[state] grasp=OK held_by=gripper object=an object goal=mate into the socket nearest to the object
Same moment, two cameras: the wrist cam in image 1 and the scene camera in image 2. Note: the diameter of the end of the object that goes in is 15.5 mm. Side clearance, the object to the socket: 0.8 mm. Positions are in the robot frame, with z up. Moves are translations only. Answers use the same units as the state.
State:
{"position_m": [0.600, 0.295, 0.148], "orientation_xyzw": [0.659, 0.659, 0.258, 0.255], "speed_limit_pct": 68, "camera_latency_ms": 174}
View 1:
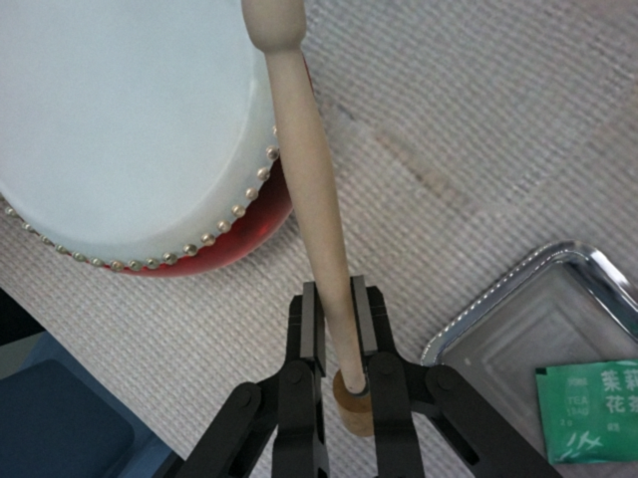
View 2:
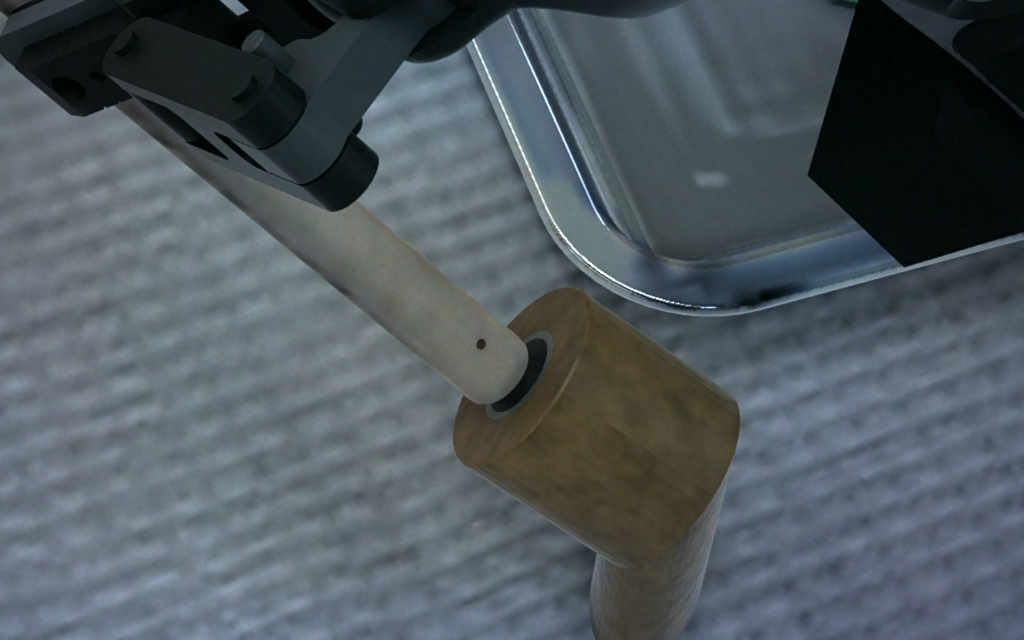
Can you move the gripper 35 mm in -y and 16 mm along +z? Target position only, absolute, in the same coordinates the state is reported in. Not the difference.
[0.600, 0.260, 0.164]
